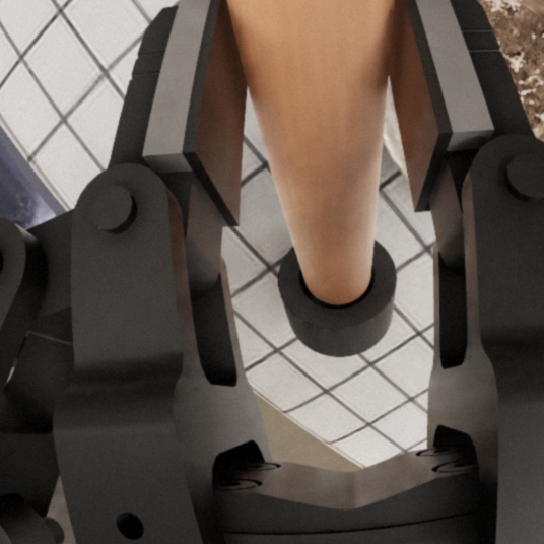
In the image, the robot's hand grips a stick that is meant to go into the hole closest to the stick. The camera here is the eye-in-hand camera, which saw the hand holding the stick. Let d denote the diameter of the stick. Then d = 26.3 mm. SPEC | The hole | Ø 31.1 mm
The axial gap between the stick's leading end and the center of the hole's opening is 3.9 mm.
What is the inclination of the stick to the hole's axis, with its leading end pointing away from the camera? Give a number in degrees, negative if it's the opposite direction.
+11.7
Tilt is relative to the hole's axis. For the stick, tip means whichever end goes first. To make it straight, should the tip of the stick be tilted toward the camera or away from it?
The tip should be tilted 11.7° toward the camera.
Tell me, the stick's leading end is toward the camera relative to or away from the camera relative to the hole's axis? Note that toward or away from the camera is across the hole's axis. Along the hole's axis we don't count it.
Toward
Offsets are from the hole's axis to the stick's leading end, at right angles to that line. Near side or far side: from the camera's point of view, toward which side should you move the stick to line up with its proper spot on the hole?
Far side
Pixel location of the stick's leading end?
x=337, y=274
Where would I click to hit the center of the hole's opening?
x=336, y=275
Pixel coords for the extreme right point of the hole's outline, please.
x=374, y=271
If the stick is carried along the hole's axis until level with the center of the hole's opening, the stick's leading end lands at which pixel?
x=338, y=279
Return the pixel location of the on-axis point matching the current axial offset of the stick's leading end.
x=336, y=270
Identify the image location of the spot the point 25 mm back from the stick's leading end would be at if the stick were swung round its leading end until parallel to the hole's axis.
x=334, y=238
